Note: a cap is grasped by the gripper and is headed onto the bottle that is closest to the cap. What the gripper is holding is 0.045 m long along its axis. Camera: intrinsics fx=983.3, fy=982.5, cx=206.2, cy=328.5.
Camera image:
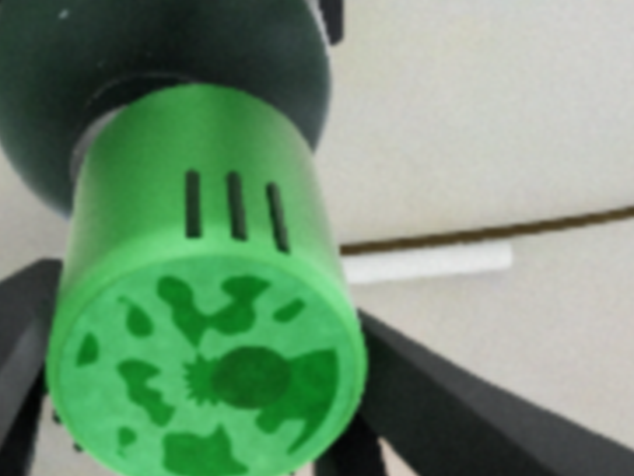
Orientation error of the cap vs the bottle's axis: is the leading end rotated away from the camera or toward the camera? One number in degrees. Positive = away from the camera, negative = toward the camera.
+5

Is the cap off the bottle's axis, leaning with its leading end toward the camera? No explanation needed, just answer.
no

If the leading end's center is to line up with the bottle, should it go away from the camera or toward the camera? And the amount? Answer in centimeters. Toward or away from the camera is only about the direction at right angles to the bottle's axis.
0.15 cm toward

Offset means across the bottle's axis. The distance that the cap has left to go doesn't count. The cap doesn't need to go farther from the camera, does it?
No, it doesn't.

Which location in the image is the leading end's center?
(198, 199)

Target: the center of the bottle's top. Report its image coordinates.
(154, 181)

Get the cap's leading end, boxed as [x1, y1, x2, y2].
[77, 83, 318, 300]

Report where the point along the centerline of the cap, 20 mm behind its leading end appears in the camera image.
(201, 268)

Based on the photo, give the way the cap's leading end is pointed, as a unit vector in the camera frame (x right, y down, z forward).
[-0.03, -0.57, 0.82]

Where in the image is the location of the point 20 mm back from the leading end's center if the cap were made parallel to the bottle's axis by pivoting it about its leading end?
(200, 278)

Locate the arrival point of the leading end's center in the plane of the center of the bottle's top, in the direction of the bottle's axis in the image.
(198, 190)

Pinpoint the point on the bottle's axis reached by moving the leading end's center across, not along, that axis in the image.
(154, 190)
